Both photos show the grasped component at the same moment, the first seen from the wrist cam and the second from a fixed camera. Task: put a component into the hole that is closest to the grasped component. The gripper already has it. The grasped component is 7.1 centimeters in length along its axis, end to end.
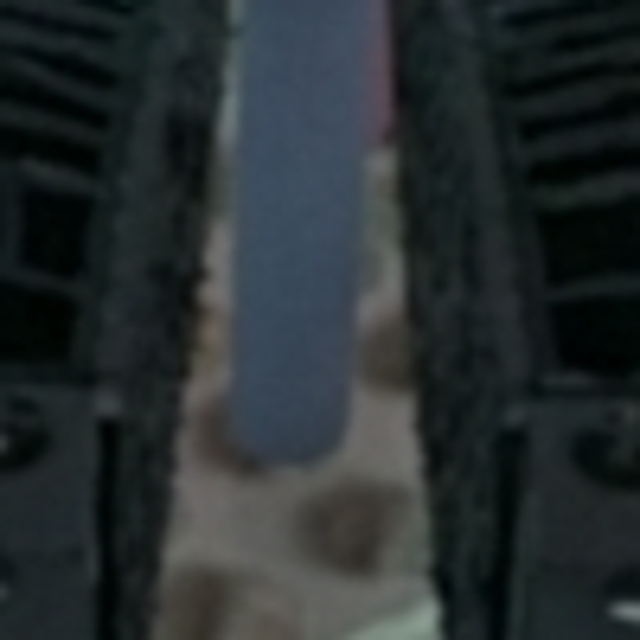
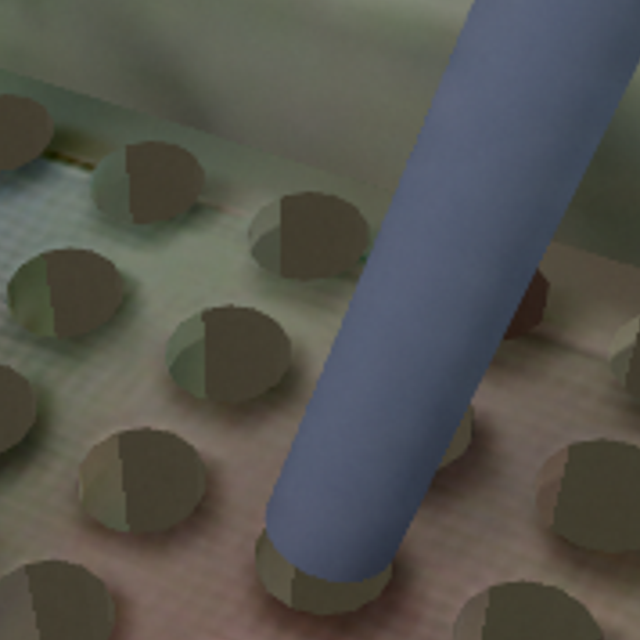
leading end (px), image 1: [289, 414]
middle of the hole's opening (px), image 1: [285, 434]
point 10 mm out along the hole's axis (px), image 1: [287, 331]
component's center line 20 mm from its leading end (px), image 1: [296, 264]
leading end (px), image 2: [330, 530]
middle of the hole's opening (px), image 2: [323, 556]
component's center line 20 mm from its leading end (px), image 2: [434, 298]
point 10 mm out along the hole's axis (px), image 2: [328, 465]
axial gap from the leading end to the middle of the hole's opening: 2.4 mm
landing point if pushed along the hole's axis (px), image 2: [329, 551]
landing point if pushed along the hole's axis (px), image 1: [288, 439]
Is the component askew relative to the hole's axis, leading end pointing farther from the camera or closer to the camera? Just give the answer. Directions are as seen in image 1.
farther
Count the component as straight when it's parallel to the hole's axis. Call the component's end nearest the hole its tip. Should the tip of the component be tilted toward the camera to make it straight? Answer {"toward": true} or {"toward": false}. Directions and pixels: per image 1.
{"toward": true}
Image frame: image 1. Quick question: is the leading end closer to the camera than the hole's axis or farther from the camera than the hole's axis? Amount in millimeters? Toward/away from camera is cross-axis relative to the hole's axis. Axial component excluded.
0.5 mm closer
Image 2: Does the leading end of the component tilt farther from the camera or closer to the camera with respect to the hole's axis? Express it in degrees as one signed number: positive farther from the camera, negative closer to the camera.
-8
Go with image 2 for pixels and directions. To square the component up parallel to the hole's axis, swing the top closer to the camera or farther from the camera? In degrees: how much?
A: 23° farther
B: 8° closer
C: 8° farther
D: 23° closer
B
